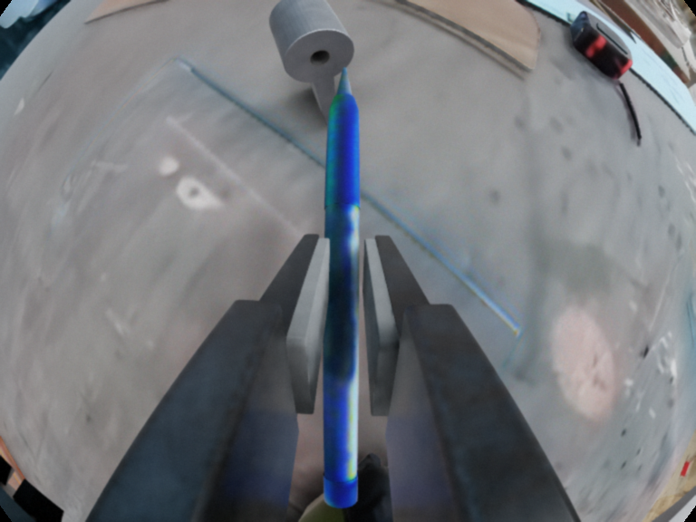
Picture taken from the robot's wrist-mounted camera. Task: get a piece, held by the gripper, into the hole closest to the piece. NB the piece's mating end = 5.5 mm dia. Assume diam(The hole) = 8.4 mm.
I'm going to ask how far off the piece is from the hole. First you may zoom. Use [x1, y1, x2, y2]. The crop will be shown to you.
[290, 30, 390, 130]
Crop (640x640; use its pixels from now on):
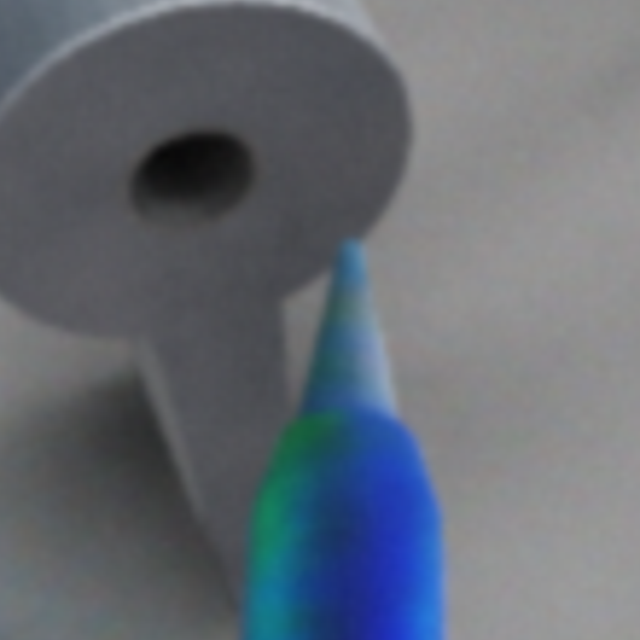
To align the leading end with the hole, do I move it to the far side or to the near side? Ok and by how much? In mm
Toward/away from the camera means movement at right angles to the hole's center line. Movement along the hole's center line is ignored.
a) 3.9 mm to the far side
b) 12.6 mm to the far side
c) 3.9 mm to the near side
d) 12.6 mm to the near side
c
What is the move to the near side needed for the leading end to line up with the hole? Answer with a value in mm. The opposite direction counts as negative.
3.9
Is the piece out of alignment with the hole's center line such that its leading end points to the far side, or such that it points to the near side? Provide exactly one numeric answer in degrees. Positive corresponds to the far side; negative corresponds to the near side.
5.4
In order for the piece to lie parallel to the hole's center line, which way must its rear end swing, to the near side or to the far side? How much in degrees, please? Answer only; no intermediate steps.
5.4° to the far side
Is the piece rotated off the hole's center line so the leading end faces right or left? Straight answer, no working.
Right
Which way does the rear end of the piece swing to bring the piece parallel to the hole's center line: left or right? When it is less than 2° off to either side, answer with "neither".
Right
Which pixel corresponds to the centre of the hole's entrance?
(192, 180)
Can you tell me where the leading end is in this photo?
(350, 248)
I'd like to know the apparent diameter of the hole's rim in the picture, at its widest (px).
130
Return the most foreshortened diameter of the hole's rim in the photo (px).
89
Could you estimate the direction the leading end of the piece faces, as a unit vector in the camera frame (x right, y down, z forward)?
[0.01, -0.99, 0.15]
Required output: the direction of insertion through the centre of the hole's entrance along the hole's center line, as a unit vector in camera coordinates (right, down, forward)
[-0.32, -0.94, 0.14]
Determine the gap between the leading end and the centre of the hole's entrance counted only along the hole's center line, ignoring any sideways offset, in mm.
8.3
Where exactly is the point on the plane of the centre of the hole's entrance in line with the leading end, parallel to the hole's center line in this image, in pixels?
(310, 172)
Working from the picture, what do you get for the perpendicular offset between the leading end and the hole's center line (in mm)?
8.2
